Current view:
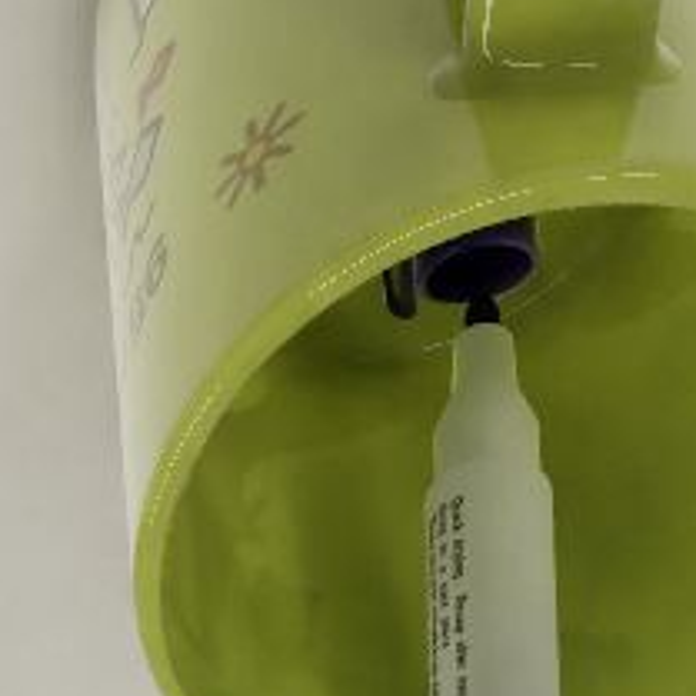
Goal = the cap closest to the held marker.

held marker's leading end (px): [481, 291]
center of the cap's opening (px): [478, 274]
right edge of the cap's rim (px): [533, 261]
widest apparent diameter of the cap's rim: 110 px
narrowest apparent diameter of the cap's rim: 52 px
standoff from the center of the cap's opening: 2 mm
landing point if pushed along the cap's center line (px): [479, 273]
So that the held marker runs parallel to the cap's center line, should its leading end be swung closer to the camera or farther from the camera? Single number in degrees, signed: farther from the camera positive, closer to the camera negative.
-17
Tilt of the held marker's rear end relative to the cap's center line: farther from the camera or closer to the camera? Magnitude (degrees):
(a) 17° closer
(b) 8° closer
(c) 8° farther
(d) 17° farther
a
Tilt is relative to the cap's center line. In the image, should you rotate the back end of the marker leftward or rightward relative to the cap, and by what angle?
Rightward, 4°
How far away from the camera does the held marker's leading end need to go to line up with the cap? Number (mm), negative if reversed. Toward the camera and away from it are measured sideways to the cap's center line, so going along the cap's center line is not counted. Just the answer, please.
0
